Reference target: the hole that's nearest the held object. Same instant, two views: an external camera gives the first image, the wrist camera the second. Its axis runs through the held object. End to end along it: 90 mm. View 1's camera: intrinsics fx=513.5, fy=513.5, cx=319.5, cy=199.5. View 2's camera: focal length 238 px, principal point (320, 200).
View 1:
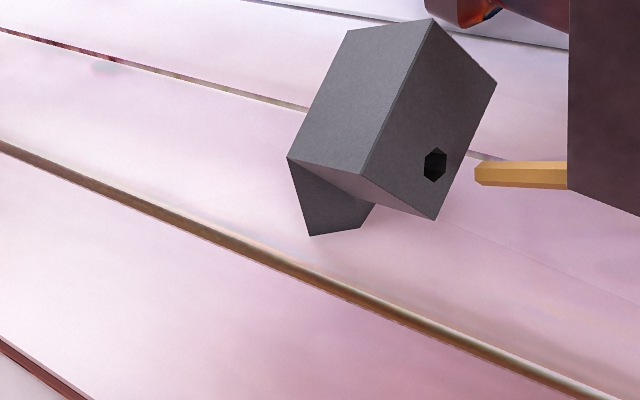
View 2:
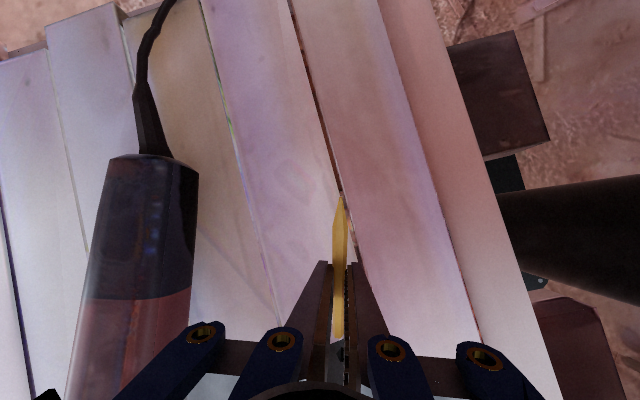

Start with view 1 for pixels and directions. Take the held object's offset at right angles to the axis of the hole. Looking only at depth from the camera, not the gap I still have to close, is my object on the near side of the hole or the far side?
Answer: It's on the far side.
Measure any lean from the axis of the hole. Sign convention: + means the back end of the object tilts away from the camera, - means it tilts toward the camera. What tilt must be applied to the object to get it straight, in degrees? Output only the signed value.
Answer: +6
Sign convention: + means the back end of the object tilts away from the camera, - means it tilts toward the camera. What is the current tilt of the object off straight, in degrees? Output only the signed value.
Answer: -6
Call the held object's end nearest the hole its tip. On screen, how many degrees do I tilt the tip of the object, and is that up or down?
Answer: 6°, up
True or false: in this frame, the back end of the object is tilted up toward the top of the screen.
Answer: True
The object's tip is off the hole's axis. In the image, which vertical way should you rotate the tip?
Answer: Up
